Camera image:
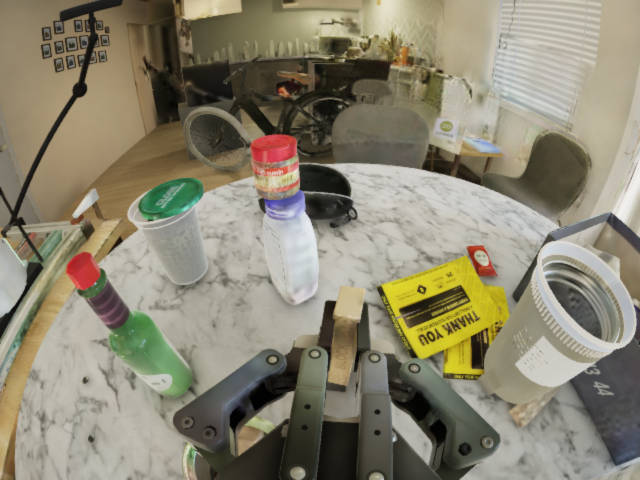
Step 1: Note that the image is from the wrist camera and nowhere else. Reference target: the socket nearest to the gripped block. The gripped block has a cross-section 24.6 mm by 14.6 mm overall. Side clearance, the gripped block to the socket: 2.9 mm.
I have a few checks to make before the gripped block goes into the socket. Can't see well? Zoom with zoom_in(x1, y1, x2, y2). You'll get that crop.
zoom_in(260, 260, 420, 420)
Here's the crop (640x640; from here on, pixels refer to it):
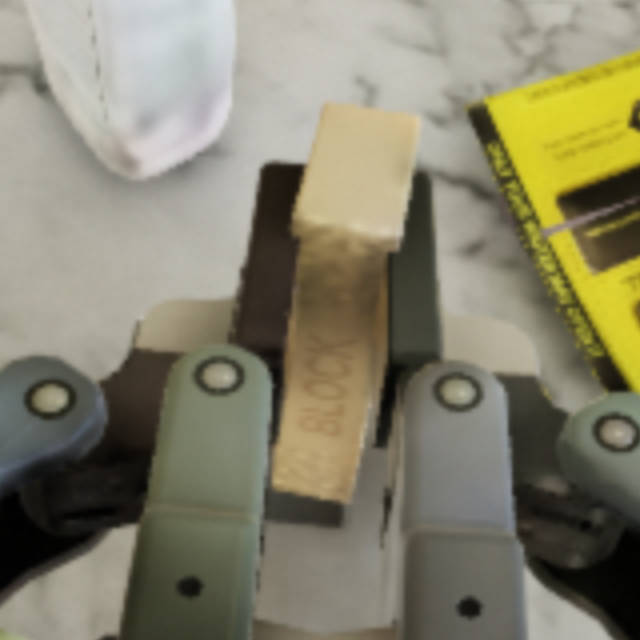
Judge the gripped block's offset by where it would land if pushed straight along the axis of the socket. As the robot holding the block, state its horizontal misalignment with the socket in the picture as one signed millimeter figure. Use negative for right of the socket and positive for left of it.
-3 mm
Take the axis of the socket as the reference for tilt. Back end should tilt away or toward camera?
toward
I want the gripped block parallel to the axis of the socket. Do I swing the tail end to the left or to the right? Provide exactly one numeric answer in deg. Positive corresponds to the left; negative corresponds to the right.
0
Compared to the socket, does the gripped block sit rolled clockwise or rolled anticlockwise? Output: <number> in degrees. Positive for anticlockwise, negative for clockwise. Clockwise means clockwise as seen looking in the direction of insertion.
-7
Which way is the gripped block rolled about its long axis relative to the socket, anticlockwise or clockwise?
clockwise
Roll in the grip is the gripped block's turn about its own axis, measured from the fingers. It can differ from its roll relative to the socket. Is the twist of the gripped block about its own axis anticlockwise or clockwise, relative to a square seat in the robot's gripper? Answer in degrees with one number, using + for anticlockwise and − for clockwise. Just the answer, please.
-8
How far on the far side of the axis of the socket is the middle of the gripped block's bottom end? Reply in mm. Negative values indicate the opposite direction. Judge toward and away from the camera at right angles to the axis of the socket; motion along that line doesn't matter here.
-4
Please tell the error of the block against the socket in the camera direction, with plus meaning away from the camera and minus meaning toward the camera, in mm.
-4 mm
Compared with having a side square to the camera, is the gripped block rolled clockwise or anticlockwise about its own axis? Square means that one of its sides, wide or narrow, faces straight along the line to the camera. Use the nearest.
clockwise
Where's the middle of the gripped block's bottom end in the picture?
x=322, y=442
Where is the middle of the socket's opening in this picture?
x=304, y=456
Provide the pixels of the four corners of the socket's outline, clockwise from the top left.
x=262, y=386, x=360, y=394, x=350, y=528, x=245, y=519
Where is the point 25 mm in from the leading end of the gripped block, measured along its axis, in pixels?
x=333, y=369
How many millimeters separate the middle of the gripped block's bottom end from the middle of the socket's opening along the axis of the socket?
17 mm
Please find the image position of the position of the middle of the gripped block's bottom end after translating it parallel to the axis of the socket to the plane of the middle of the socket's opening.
x=317, y=476
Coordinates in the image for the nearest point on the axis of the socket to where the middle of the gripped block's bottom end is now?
x=308, y=421
